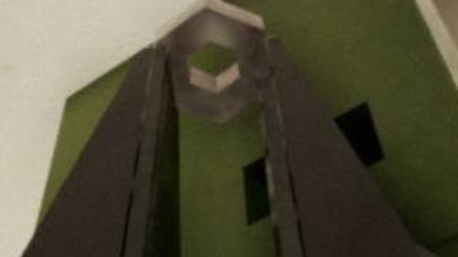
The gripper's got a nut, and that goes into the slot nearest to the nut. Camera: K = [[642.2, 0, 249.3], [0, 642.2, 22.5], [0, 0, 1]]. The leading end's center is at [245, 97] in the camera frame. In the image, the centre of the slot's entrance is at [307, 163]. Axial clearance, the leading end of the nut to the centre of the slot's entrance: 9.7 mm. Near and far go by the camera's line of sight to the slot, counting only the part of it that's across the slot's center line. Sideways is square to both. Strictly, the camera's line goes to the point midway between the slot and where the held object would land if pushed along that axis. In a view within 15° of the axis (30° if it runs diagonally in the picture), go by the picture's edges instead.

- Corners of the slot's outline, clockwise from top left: [242, 167], [366, 101], [384, 158], [247, 226]
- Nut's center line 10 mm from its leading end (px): [184, 24]
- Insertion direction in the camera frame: [0.58, 0.63, 0.51]
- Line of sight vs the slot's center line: 47°
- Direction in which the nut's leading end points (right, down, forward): [0.59, 0.75, 0.29]
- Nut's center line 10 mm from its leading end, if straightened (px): [182, 37]
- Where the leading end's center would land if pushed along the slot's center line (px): [296, 148]
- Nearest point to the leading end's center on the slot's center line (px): [254, 111]
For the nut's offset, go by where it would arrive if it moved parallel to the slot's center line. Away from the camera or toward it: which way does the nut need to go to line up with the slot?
toward
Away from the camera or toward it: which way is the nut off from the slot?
away
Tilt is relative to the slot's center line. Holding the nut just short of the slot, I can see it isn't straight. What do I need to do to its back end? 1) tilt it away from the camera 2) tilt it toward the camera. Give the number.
2
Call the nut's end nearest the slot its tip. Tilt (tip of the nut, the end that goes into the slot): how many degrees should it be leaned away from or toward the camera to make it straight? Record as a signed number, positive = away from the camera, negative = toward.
13°
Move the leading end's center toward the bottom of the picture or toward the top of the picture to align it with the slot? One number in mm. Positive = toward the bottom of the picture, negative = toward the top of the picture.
0.3
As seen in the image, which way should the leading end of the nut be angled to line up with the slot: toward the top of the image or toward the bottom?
top
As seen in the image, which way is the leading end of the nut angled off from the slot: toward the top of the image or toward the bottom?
bottom
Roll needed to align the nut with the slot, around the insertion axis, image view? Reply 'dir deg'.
cw 10
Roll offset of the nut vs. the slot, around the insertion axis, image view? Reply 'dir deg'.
ccw 10
